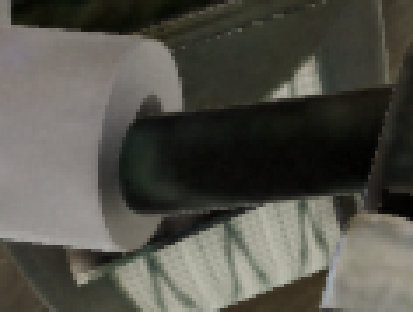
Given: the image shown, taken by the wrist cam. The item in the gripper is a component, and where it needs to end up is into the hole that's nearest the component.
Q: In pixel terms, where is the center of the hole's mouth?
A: (145, 145)

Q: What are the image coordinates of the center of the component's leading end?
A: (130, 168)

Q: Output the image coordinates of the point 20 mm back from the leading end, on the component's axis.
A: (287, 147)

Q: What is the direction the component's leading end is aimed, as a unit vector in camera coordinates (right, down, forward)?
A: [-0.98, 0.13, 0.15]

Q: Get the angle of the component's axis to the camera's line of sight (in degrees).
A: 65

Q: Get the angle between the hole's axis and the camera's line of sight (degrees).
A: 68

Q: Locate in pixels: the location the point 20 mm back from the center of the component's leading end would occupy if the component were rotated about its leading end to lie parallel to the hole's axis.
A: (289, 185)

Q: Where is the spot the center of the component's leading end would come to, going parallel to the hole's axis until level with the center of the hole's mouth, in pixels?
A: (115, 166)

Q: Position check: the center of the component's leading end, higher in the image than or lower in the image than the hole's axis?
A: lower

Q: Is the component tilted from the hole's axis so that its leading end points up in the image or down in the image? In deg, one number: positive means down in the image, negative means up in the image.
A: 13

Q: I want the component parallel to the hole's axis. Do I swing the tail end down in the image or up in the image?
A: down

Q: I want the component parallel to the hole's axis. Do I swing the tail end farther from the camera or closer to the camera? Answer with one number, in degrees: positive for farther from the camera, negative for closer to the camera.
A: 3

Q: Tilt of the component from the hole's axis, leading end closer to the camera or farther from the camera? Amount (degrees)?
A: 3° farther

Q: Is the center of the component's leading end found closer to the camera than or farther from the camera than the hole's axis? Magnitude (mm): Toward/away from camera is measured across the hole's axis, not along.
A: 8.6 mm closer
